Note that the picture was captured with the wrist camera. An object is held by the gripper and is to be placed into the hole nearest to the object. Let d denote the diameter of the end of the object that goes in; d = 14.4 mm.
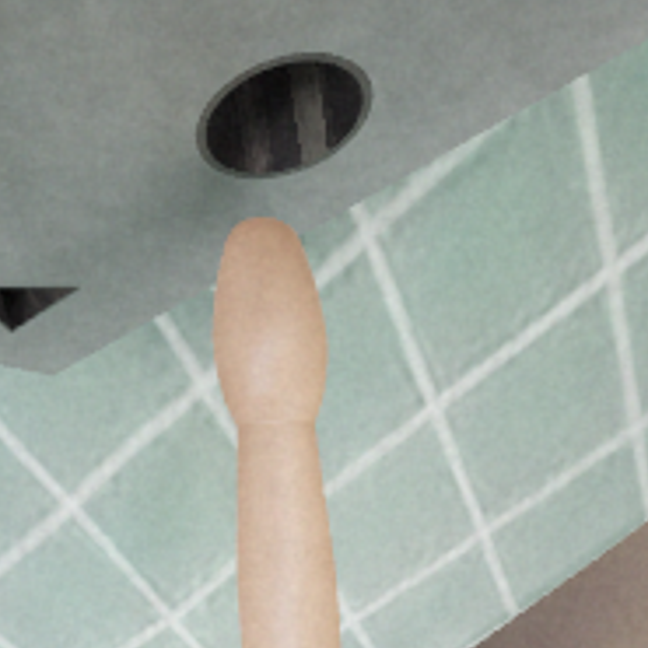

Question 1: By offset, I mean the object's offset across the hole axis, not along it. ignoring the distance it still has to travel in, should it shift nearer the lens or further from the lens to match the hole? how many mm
nearer the lens, 2.2 mm

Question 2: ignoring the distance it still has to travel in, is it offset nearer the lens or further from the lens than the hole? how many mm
further from the lens, 2.2 mm

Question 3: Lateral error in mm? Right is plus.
-4.3 mm

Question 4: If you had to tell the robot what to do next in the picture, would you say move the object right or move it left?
I'd say move it right.

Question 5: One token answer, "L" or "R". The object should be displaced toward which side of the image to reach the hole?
R

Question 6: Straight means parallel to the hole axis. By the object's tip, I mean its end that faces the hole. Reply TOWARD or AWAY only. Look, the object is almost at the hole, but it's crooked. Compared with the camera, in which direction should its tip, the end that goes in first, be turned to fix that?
AWAY

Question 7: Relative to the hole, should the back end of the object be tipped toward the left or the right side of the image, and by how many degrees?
Toward the right side, 8 degrees

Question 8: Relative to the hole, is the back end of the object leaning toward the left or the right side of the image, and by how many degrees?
Toward the left side, 8 degrees
